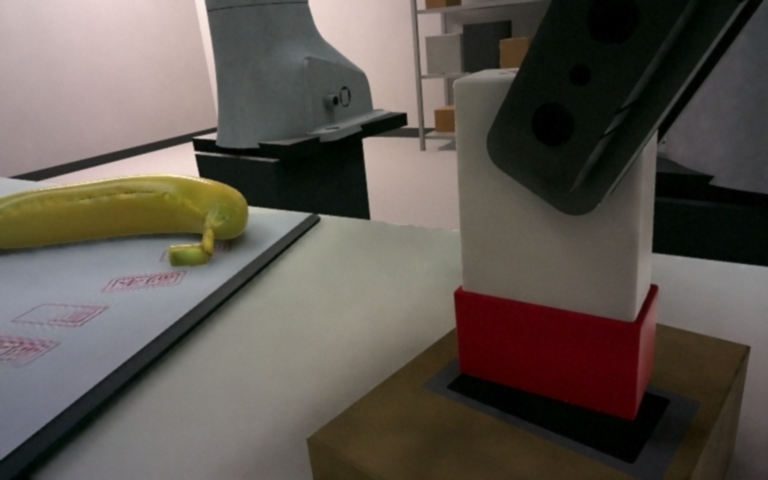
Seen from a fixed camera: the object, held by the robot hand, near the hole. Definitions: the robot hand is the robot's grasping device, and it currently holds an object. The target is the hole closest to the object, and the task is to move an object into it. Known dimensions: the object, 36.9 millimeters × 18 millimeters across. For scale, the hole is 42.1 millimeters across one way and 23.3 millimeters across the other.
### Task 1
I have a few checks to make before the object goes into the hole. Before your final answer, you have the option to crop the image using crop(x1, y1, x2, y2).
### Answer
crop(340, 100, 720, 480)
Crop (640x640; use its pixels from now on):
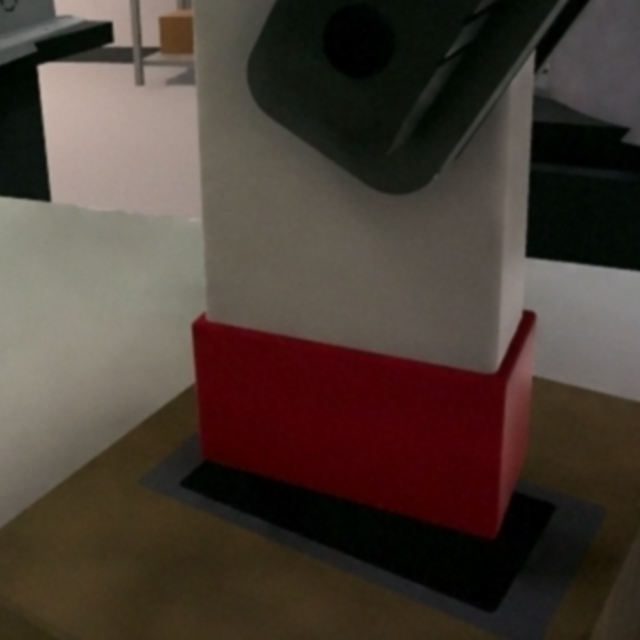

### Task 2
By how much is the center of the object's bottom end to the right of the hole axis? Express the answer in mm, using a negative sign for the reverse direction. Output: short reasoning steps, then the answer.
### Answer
Leading end at [358, 457], hole at [359, 494]
Gap along the axis ≈ 5.5 mm
Pushed straight in, it lands at [357, 493]
Its miss has a component of 1.2 px left
Scale that way ≈ 7.96 px/mm
Offset = 1.2 / 7.96 = 0.2 mm
So: -0.2

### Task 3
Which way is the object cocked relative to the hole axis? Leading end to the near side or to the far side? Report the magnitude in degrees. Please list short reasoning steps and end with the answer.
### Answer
If it were straight, the object would be seen about 56° from end-on
It's seen about 54° from end-on
Its upper end leans 56 - 54 = 2° to the near side, so its leading end points to the far side
So: far side, 2 degrees

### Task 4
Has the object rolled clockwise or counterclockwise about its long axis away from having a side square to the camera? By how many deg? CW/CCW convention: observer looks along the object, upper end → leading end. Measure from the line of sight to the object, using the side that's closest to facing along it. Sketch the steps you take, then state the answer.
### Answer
Across its leading end, its midline runs from [228, 424] to [512, 496]
Square to the camera, that would run from [216, 448] to [513, 467]
So it's rolled about 18° clockwise
So: clockwise, 18 degrees

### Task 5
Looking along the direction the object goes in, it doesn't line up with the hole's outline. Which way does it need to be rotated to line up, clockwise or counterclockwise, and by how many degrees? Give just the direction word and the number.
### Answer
clockwise 7

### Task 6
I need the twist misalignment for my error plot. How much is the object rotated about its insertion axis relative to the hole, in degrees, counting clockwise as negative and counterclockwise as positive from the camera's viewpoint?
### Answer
7°
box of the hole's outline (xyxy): [176, 409, 558, 615]
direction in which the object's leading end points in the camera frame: [0.11, 0.92, 0.37]
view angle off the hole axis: 54 degrees
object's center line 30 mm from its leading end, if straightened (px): [362, 242]
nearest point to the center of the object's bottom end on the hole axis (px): [359, 458]
